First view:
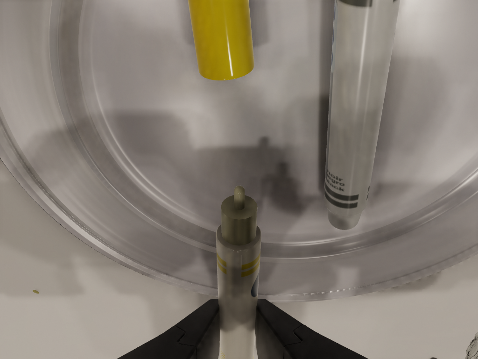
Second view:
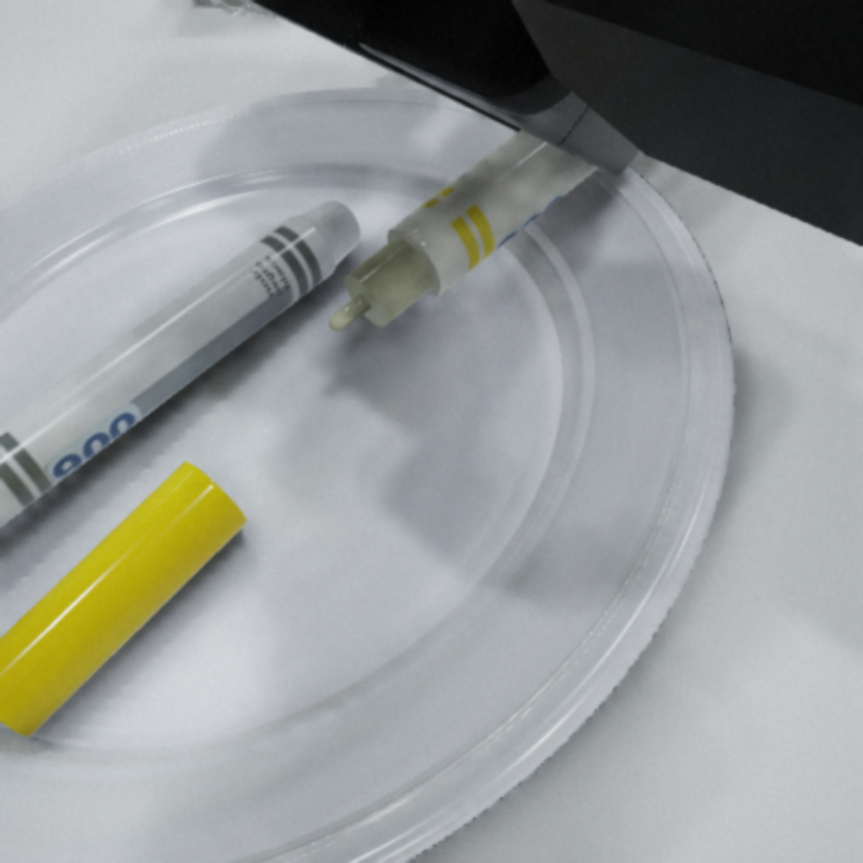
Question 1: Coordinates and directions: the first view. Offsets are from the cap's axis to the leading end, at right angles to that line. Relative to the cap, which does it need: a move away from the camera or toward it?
away

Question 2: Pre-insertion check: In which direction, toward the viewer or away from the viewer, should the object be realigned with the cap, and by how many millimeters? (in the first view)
Away from the viewer, 9.5 mm

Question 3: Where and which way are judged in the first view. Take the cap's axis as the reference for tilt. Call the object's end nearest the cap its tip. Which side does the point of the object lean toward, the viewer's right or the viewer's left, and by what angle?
The viewer's right, 6°

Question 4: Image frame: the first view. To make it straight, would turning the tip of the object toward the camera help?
No

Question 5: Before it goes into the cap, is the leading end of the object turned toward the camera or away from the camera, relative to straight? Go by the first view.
toward
